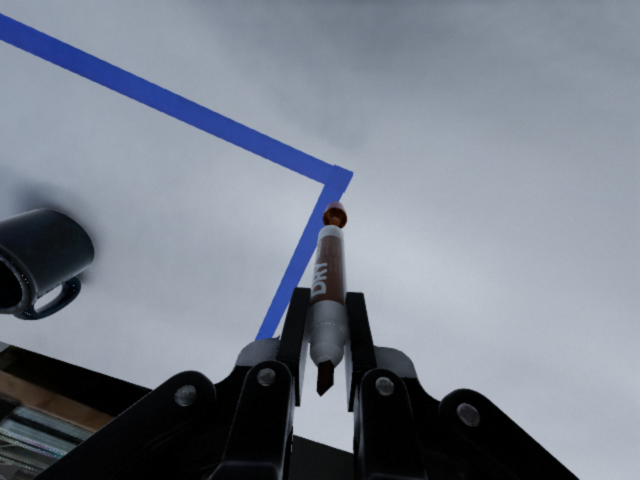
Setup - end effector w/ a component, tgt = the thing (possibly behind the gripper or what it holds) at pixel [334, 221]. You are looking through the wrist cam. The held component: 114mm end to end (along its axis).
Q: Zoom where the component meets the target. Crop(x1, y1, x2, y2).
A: crop(260, 180, 360, 280)
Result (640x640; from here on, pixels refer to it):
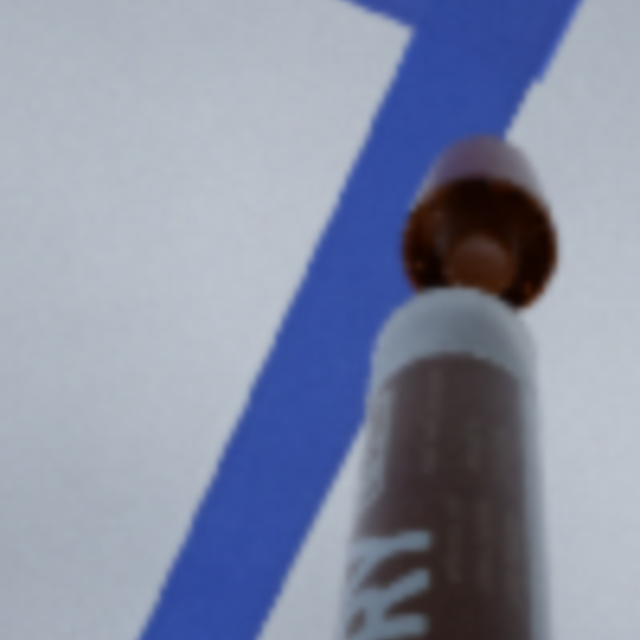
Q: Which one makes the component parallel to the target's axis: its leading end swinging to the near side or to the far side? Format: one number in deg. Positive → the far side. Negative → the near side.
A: -0.9
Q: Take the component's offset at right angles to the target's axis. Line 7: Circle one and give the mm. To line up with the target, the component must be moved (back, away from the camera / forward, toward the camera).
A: Forward, toward the camera, 3.3 mm
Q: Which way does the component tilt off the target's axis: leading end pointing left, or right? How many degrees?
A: 0.8° left
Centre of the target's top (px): [478, 267]
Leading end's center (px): [455, 361]
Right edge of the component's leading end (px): [537, 366]
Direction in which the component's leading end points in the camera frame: [0.05, -0.42, 0.90]
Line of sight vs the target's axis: 22.0°
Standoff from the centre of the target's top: 19.3 mm
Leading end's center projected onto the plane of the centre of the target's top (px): [460, 292]
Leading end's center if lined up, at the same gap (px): [475, 335]
